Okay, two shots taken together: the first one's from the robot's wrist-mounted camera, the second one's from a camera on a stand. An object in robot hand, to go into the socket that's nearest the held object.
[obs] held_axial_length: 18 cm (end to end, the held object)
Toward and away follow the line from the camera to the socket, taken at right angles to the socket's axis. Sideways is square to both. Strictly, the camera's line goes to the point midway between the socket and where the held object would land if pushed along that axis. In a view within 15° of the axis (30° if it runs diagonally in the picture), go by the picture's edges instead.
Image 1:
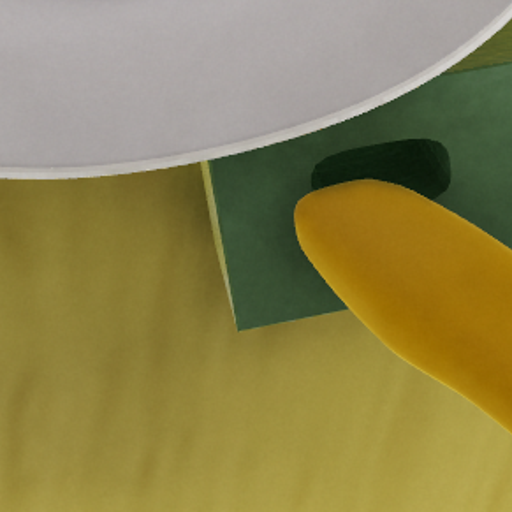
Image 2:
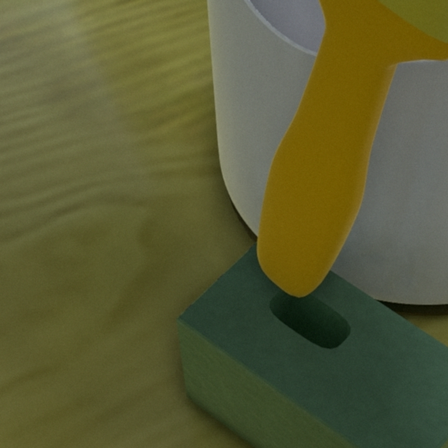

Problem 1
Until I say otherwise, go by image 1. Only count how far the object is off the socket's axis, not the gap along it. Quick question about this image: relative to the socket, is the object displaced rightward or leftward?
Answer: It's displaced leftward.
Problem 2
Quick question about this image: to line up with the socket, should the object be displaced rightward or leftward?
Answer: It should be displaced rightward.
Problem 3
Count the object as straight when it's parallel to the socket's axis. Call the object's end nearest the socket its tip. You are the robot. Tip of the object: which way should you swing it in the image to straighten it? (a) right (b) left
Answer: a
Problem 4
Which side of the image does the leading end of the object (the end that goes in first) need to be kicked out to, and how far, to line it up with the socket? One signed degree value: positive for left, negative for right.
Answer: -12°
